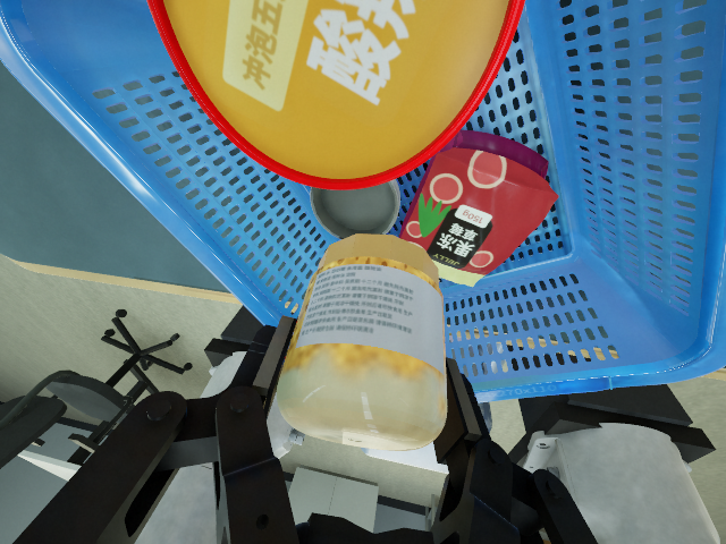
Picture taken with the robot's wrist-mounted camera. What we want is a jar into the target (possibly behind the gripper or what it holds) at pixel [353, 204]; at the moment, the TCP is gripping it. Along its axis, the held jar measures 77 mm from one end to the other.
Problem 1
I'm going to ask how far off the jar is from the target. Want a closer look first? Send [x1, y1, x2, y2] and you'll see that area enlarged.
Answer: [140, 70, 570, 500]
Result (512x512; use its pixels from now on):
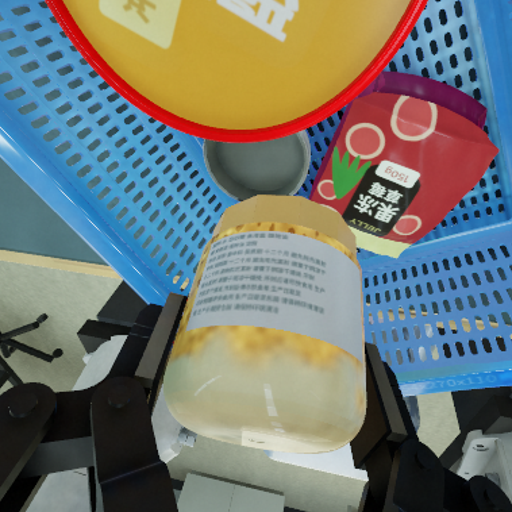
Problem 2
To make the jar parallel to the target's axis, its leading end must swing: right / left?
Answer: right
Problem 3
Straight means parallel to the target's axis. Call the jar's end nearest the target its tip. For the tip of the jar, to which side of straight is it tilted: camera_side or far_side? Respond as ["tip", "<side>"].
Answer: ["tip", "camera_side"]
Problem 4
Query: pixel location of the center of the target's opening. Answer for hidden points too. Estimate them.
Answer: [254, 160]
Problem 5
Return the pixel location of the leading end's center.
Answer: [283, 244]
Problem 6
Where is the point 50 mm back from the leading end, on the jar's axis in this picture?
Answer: [268, 354]
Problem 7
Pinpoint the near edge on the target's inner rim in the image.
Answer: [270, 112]
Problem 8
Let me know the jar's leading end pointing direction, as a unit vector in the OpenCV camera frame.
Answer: [0.14, -0.79, 0.60]
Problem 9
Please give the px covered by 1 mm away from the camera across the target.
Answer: 1.4
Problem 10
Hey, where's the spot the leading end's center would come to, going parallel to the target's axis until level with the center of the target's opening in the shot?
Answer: [303, 166]
